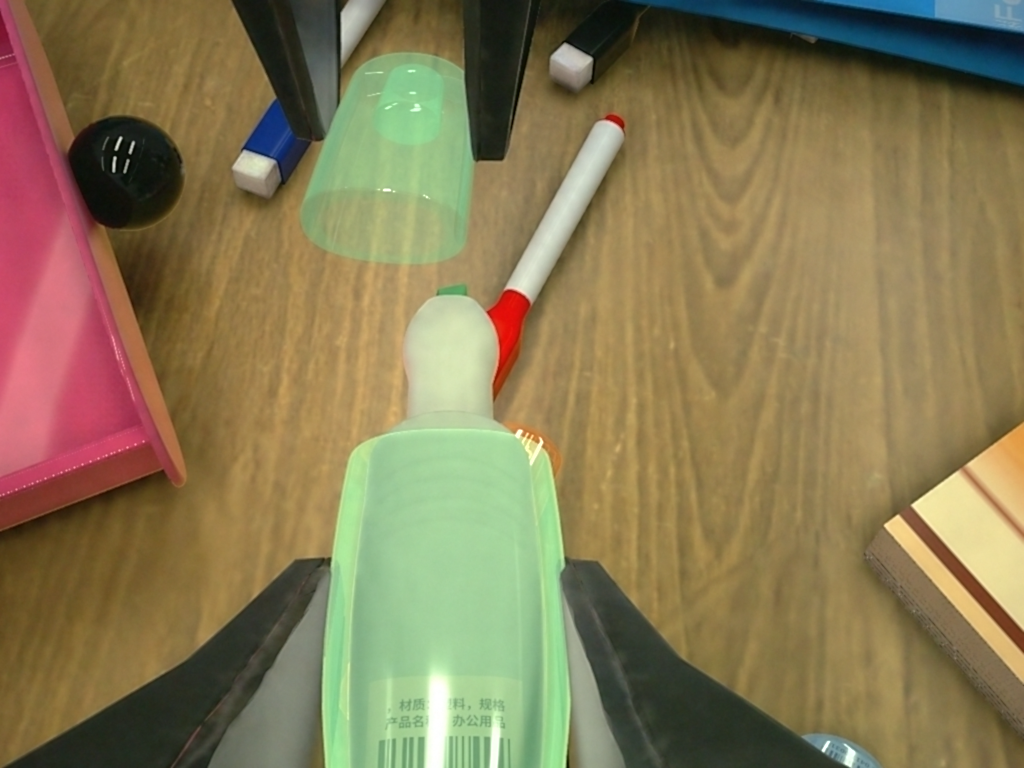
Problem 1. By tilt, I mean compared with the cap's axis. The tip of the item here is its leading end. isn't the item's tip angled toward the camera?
no
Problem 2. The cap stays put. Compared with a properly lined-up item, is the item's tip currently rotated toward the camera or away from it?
The tip is rotated 5° away from the camera.
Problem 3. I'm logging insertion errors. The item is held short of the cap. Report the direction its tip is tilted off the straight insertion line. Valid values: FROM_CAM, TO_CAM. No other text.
FROM_CAM
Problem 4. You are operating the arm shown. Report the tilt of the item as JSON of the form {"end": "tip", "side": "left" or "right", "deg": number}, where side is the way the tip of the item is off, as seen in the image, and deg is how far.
{"end": "tip", "side": "left", "deg": 6}
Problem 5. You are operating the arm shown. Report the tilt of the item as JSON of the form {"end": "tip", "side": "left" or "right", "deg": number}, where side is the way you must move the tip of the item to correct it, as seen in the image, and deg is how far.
{"end": "tip", "side": "right", "deg": 6}
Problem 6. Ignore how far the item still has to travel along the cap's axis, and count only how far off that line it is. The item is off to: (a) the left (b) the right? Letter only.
b
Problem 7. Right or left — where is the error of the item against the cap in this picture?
Right
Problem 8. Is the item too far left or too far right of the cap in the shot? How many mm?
Right, 11 mm
